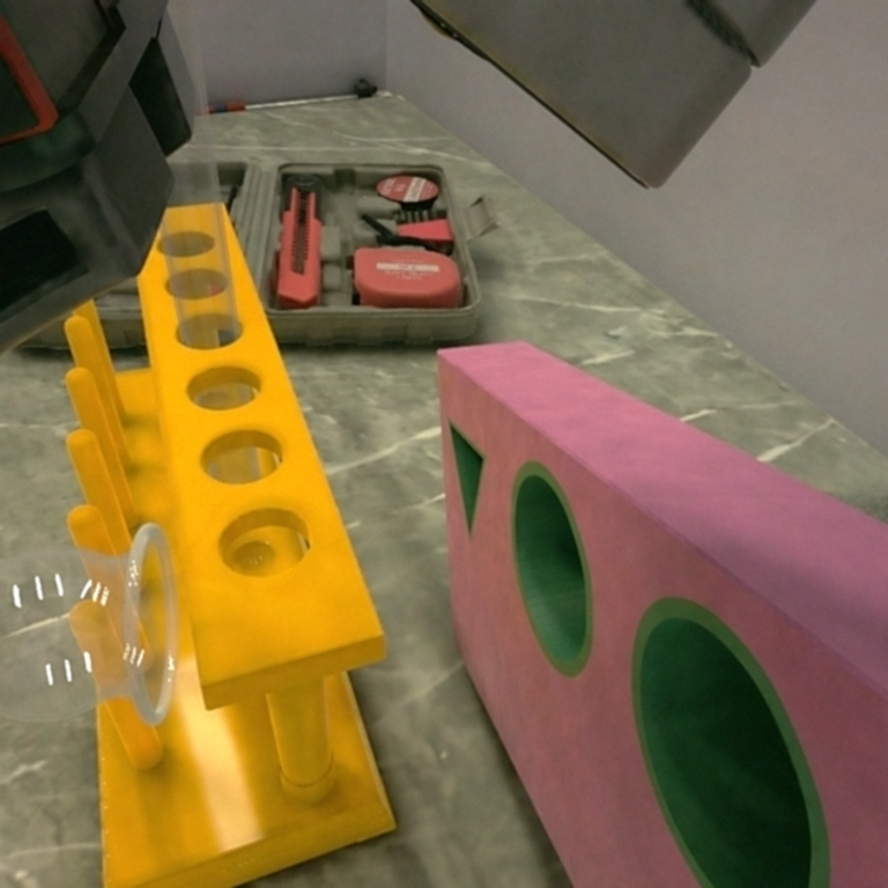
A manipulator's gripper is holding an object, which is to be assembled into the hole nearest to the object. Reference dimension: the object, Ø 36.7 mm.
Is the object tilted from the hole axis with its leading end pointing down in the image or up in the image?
Down
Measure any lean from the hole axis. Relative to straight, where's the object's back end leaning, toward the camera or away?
It's leaning away from the camera.
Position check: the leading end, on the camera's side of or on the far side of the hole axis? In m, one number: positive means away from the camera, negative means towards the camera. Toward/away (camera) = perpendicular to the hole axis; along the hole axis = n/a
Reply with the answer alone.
-0.0050
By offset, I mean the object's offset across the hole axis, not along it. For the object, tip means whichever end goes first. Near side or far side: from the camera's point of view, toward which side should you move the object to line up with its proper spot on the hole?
Far side
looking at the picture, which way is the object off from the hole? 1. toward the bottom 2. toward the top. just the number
2
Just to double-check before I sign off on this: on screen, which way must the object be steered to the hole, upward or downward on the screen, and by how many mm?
Downward, 2.8 mm
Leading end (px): x=160, y=621
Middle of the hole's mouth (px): x=546, y=567
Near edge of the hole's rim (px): x=581, y=561
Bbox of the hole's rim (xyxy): [515, 474, 586, 662]
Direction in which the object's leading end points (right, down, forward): [0.98, -0.06, 0.17]
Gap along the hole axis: 0.0780 m
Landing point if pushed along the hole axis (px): x=551, y=552
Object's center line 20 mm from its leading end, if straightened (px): x=44, y=641
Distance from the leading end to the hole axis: 0.0057 m
